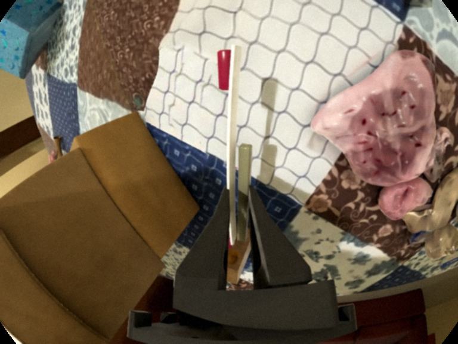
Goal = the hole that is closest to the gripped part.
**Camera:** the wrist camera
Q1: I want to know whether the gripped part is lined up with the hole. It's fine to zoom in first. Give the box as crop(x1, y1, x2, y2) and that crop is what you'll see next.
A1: crop(170, 210, 270, 310)
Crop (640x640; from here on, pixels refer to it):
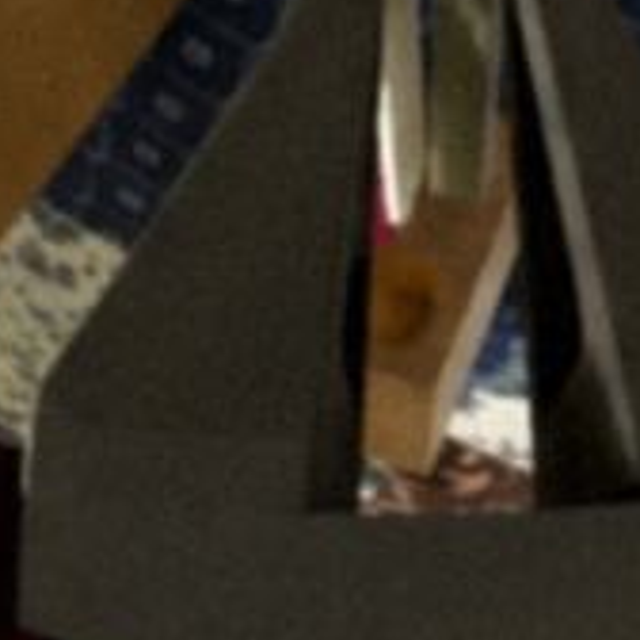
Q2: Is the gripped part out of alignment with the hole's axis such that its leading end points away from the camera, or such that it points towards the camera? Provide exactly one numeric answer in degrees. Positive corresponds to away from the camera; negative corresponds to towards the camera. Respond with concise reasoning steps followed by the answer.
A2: If it were straight, the gripped part would be seen about 37° from end-on
It's seen about 34° from end-on
Its rear end leans 37 - 34 = 3° towards the camera, so its leading end points away from the camera
Final answer: 3
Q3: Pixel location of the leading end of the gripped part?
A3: (371, 216)
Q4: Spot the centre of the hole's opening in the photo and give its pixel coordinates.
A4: (388, 298)
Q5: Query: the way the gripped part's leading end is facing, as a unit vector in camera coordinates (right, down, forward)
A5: [0.01, 0.83, 0.56]
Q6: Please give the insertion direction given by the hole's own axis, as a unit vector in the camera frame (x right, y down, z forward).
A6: [0.00, 0.86, 0.51]
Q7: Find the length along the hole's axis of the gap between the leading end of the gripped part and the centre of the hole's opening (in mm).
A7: 24.3 mm
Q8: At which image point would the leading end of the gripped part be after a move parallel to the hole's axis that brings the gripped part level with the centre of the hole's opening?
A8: (372, 300)
